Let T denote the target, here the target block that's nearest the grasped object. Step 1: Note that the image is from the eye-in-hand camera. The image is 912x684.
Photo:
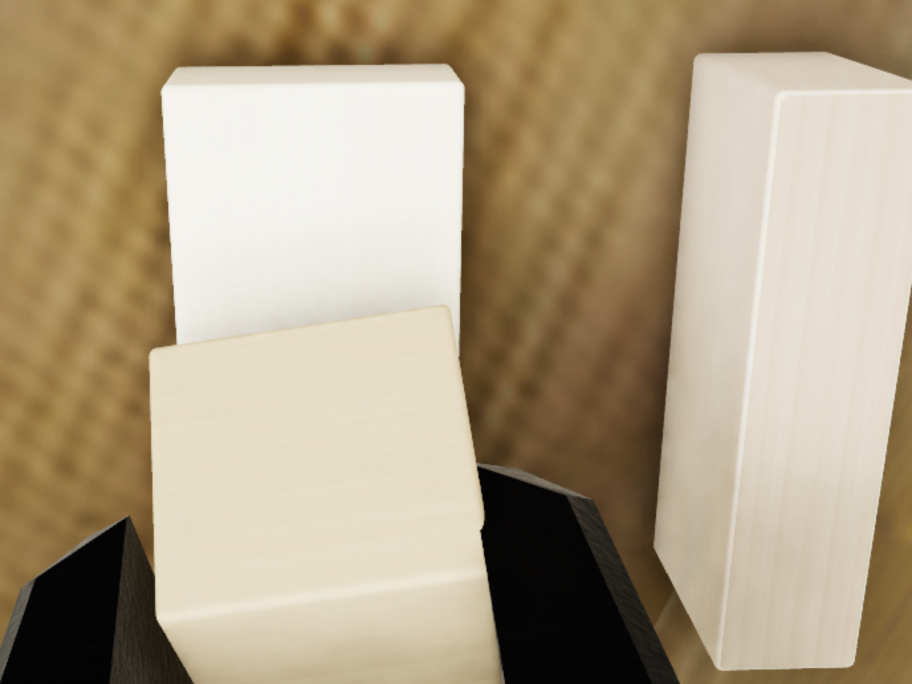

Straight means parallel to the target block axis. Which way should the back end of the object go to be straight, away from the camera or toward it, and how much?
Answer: Toward the camera, 35.4 degrees.
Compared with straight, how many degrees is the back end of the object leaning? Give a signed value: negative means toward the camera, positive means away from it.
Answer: +35.4°
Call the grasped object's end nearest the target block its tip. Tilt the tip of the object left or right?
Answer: Right
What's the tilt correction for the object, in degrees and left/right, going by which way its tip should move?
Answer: 4.1° right
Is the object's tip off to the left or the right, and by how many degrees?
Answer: The left, 4.1°
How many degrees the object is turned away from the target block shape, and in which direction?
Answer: 8.6° counterclockwise
